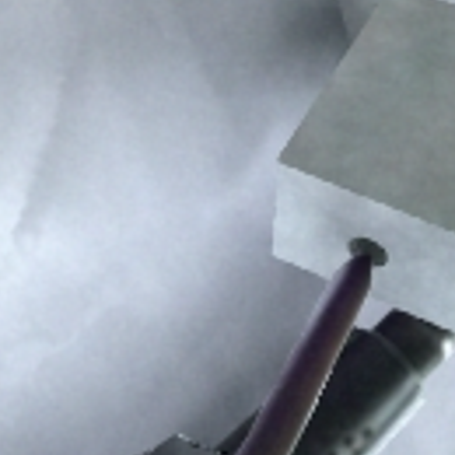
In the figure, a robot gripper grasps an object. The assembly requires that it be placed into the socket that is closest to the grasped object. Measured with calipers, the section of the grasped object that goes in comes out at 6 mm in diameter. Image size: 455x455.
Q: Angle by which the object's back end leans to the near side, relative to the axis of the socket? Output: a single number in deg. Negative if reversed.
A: +5
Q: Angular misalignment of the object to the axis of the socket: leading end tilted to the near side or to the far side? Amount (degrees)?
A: far side, 5°
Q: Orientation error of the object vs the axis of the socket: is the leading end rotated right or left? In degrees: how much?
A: 0°
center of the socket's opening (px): (367, 252)
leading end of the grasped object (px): (364, 257)
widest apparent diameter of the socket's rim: 43 px
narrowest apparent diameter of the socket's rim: 25 px
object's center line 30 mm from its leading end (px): (283, 416)
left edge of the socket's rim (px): (348, 242)
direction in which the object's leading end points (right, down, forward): [0.39, -0.68, 0.62]
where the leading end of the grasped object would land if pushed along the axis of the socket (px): (366, 252)
